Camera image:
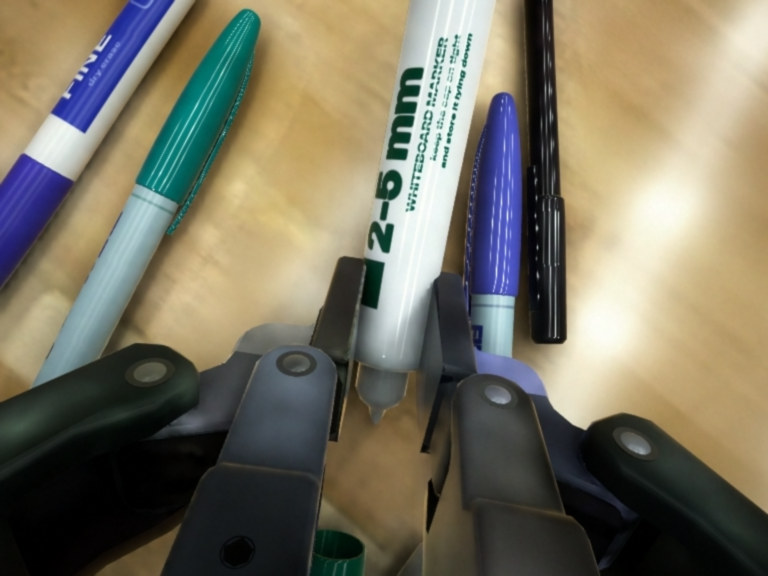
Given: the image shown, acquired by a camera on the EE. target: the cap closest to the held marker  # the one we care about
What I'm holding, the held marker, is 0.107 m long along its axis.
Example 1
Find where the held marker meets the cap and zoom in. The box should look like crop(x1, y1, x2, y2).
crop(90, 136, 530, 576)
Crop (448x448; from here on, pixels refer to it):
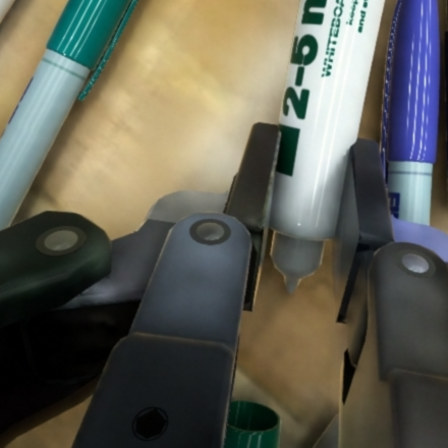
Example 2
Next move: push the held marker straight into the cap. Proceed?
Not yet. Swing the held marker's back end 12.0 degrees away from the camera, pivoting on its leading end. Move the held marker 4.5 mm left and 0.8 mm away from the camera. Then slide it straight in.
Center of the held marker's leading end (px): [290, 292]
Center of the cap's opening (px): [248, 415]
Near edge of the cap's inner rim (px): [244, 430]
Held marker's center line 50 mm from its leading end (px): [330, 77]
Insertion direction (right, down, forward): [-0.17, 0.98, -0.08]
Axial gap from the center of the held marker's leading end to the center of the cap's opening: 29.0 mm
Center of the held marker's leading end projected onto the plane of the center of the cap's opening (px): [267, 420]
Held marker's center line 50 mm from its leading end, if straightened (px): [326, 83]
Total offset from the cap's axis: 4.6 mm
